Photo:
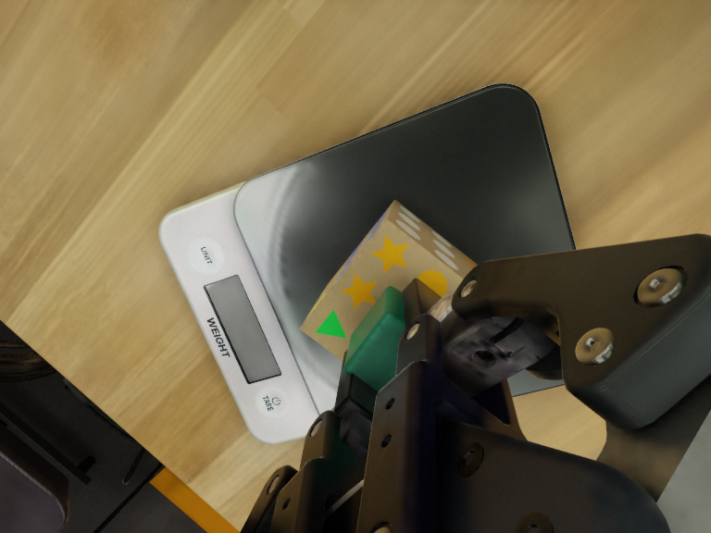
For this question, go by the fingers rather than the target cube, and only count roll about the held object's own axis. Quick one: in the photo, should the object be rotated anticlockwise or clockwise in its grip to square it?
It should be rotated clockwise in its grip.

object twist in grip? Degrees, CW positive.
-6°

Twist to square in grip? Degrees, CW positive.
+6°

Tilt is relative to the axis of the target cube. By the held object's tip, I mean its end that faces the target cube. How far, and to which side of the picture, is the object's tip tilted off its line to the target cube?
3° to the left

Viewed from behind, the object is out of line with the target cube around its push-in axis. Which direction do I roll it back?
Clockwise

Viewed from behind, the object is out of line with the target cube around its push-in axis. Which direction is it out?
Counterclockwise

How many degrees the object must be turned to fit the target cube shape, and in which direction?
4° clockwise
